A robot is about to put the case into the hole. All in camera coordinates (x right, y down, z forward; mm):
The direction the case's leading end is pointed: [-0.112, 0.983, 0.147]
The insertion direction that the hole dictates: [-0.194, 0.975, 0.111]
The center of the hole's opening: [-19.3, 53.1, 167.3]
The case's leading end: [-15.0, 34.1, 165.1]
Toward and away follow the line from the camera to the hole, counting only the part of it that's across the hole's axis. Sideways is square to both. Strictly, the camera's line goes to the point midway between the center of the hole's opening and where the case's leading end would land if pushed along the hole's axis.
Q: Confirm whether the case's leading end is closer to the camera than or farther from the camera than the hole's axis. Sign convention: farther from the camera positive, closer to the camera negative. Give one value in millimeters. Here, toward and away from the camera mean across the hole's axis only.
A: 0.0
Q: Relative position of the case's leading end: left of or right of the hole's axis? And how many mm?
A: 0.4 mm right
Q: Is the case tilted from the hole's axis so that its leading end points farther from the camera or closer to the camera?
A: farther
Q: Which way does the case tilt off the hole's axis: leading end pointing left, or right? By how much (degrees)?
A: 5 degrees right
